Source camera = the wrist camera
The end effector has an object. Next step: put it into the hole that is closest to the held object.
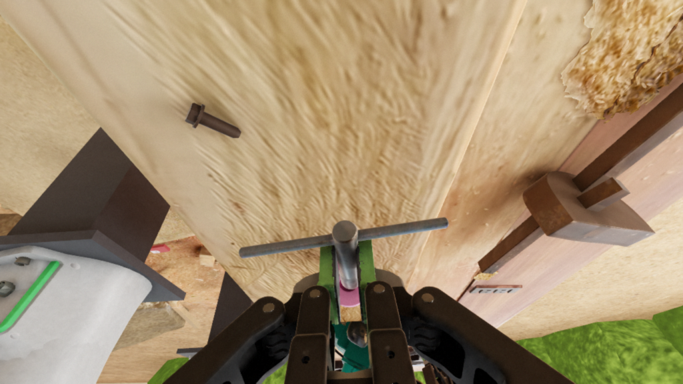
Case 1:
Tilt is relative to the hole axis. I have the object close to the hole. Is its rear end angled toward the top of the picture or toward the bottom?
Top

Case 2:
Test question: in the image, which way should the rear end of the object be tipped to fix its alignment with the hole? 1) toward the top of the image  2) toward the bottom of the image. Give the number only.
2

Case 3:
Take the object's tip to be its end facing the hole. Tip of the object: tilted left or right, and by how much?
Right by 2°

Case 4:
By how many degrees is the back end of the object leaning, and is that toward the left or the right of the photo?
2°, toward the left.

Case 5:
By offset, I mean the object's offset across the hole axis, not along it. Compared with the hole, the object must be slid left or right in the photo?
Left

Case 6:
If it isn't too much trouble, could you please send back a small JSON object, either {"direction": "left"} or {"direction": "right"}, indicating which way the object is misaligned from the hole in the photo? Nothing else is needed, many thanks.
{"direction": "right"}

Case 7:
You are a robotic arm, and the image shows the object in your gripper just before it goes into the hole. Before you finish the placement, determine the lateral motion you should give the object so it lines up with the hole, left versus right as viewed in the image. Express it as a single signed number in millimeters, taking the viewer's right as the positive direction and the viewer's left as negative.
-2 mm
